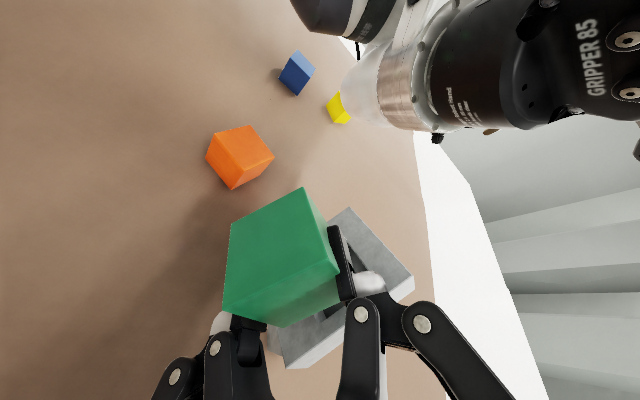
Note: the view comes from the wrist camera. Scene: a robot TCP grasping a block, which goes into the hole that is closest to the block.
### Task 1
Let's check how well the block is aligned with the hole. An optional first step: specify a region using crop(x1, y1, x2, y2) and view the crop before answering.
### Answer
crop(230, 150, 480, 400)
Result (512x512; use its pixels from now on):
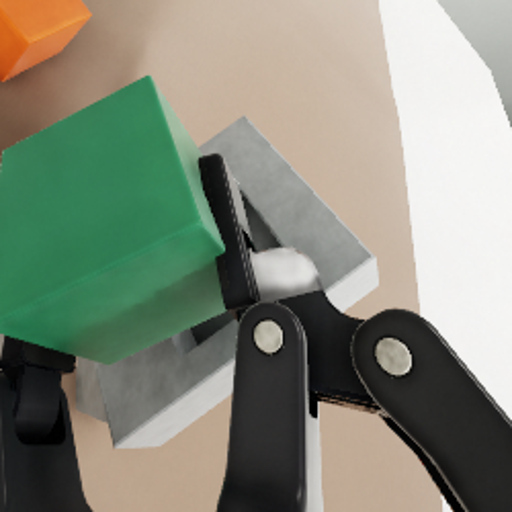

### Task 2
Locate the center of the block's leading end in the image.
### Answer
(164, 251)

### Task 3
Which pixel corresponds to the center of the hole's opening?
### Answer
(206, 251)

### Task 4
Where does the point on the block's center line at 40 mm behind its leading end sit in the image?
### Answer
(98, 194)

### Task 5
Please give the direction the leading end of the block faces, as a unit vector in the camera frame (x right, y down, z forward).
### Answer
[0.38, 0.62, 0.68]

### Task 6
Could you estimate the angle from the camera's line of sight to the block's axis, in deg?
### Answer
32 degrees

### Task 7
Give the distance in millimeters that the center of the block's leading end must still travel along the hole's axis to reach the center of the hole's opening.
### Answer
27.2 mm

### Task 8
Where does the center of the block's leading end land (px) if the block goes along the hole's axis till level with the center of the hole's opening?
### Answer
(195, 276)

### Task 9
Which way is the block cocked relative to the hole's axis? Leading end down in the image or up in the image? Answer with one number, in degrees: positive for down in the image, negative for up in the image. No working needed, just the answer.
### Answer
1

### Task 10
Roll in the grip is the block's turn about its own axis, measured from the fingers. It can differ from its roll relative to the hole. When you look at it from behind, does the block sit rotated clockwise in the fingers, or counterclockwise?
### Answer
counterclockwise

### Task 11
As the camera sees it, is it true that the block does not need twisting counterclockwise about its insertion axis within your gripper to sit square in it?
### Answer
Yes

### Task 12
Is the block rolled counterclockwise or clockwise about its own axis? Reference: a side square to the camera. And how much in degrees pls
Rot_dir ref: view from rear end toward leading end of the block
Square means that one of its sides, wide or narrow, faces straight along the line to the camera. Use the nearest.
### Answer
Clockwise, 31 degrees

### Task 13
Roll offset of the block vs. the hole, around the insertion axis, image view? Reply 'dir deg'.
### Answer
cw 10

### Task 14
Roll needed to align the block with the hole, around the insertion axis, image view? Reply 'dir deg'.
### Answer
ccw 10

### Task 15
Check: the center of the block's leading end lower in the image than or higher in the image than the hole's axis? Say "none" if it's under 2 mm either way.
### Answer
Lower

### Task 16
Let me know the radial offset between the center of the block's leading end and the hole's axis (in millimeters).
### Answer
9.7 mm
